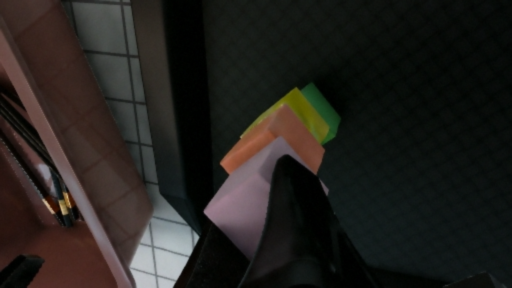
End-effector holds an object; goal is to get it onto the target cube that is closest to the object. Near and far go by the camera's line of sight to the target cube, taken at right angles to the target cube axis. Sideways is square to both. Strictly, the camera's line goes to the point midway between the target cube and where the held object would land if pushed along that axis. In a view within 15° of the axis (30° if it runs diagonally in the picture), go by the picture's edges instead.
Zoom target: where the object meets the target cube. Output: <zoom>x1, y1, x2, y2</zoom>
<zoom>160, 68, 380, 288</zoom>
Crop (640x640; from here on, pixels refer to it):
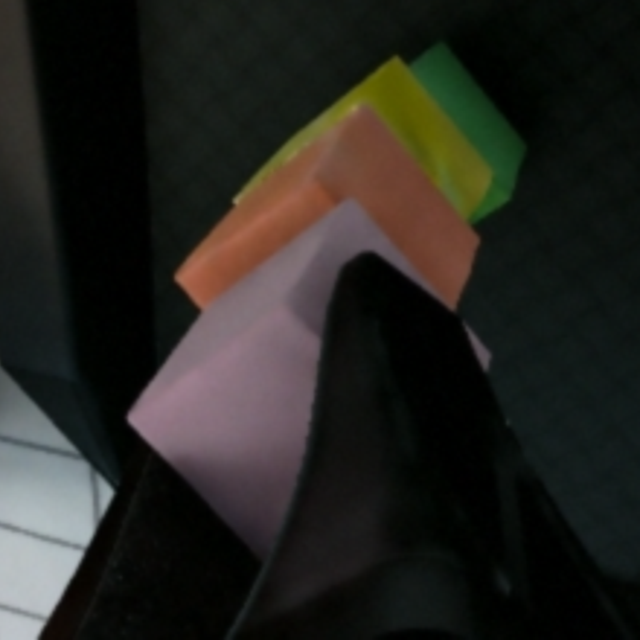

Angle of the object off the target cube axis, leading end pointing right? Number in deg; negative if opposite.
-1
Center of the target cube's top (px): (304, 305)
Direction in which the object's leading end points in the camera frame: [0.30, -0.42, 0.86]
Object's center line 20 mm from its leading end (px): (311, 396)
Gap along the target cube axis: 3 mm
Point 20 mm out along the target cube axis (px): (265, 369)

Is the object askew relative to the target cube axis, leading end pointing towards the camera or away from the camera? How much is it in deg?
0°
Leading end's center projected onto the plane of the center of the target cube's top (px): (349, 320)

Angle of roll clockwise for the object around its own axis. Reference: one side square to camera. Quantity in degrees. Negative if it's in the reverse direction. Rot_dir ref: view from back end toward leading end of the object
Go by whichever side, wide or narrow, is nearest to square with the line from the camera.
25
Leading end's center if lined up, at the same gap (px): (300, 313)
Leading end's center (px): (345, 328)
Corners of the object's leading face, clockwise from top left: (207, 304), (351, 193), (494, 353), (339, 446)
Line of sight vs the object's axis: 34°
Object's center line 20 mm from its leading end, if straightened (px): (309, 395)

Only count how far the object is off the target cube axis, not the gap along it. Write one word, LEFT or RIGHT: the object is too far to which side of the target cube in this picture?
RIGHT
